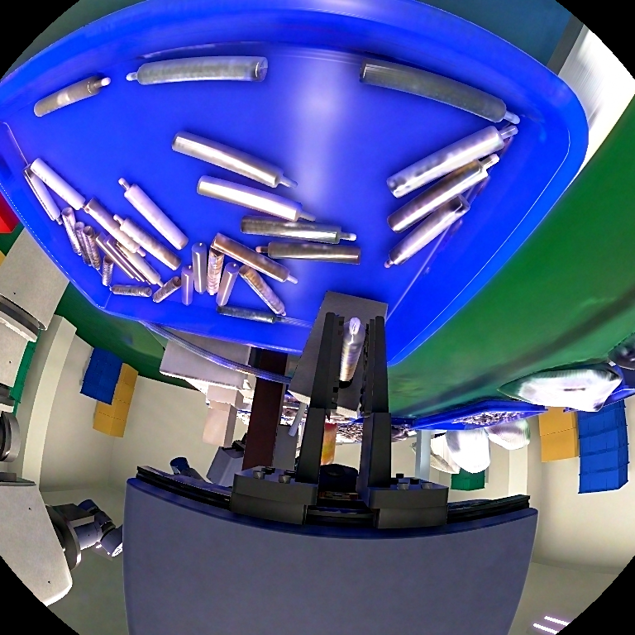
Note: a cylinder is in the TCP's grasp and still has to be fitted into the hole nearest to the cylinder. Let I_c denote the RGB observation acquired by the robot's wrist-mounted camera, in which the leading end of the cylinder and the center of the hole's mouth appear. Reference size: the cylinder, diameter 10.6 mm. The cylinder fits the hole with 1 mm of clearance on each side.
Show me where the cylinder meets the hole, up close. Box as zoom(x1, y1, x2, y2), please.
zoom(290, 340, 390, 440)
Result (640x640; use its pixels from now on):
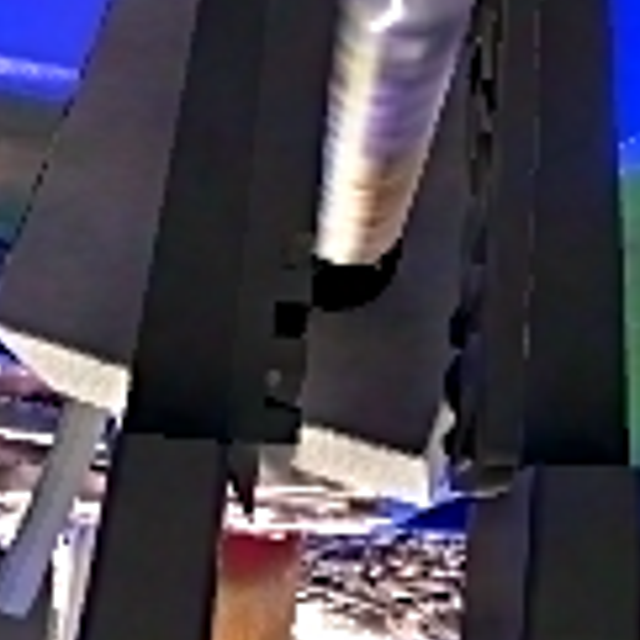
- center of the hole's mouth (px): (336, 249)
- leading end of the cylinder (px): (348, 210)
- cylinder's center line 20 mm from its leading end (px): (363, 137)
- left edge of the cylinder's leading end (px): (291, 222)
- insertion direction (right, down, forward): [0.15, 0.48, 0.86]
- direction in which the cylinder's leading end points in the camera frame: [0.03, 0.48, 0.87]
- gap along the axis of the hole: 14.2 mm
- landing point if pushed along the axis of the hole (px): (357, 252)
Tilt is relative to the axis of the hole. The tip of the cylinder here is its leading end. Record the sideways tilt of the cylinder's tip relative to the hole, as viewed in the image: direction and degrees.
Left, 7°
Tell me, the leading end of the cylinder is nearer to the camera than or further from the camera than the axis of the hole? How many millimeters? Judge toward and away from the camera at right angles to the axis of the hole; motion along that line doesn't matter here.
0.8 mm nearer
